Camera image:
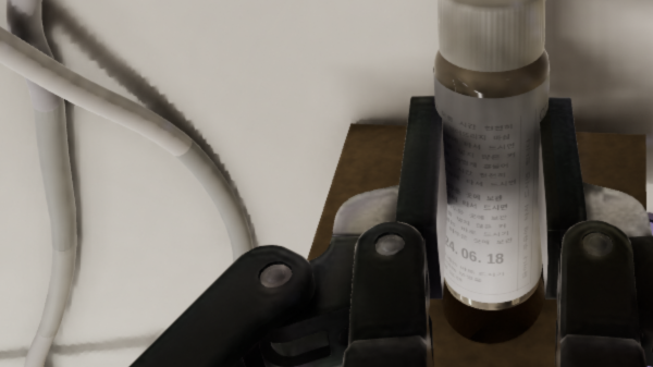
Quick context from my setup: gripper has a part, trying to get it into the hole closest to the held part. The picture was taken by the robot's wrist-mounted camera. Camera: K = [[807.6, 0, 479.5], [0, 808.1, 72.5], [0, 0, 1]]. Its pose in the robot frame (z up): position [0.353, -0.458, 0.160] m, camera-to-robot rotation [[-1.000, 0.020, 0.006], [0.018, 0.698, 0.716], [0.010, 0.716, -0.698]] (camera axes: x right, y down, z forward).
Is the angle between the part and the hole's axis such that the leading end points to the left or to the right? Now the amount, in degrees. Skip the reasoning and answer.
Left, 7°
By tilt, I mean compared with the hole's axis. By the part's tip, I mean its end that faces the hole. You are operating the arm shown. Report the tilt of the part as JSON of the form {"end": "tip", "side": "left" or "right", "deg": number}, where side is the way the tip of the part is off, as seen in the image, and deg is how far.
{"end": "tip", "side": "left", "deg": 7}
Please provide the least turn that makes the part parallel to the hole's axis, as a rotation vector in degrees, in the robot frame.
[-15, -1, 5]
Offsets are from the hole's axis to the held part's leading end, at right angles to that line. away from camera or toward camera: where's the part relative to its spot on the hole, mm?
away from camera, 2 mm
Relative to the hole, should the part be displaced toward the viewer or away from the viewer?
Toward the viewer
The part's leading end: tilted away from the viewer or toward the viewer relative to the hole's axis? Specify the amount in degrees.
Toward, 14°
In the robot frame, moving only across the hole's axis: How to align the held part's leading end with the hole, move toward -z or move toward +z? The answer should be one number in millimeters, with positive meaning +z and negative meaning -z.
2
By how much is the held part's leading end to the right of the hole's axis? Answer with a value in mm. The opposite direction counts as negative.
1
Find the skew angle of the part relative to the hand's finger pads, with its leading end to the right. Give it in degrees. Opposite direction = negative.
0
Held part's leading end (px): [492, 277]
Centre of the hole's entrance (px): [492, 294]
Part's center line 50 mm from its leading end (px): [491, 104]
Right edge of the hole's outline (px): [543, 284]
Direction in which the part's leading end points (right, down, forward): [0.01, 0.86, 0.51]
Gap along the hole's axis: 5 mm
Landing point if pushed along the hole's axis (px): [494, 287]
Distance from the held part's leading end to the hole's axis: 2 mm
